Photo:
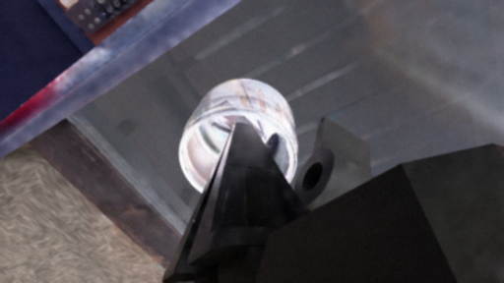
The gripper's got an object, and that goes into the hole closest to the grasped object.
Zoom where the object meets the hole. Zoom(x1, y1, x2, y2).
zoom(150, 50, 340, 240)
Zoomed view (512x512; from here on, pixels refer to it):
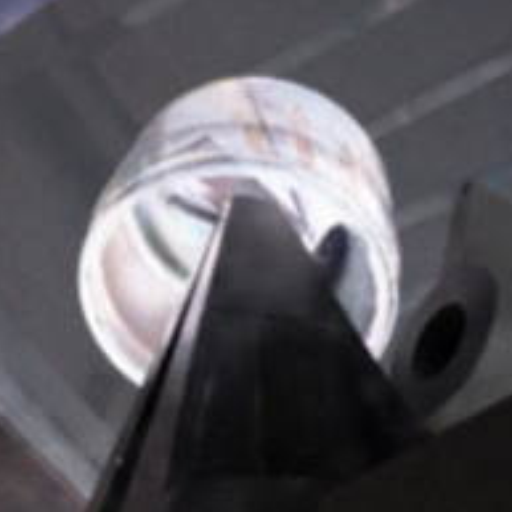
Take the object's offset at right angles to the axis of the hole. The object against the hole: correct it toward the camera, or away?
away
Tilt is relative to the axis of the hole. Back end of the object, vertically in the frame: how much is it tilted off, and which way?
6°, down
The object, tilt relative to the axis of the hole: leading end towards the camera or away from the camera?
Away
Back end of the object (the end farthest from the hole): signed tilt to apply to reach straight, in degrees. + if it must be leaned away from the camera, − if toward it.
5°
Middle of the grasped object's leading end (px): [345, 272]
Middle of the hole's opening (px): [437, 341]
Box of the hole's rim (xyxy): [411, 302, 465, 380]
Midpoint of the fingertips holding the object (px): [243, 208]
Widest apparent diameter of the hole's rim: 85 px
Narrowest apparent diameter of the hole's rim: 40 px
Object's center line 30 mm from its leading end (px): [214, 217]
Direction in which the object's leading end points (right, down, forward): [0.88, 0.37, 0.29]
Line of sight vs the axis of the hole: 63°
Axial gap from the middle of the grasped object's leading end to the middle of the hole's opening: 30 mm
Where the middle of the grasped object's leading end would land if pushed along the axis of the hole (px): [461, 337]
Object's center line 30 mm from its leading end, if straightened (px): [219, 202]
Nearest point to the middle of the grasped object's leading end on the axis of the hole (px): [326, 280]
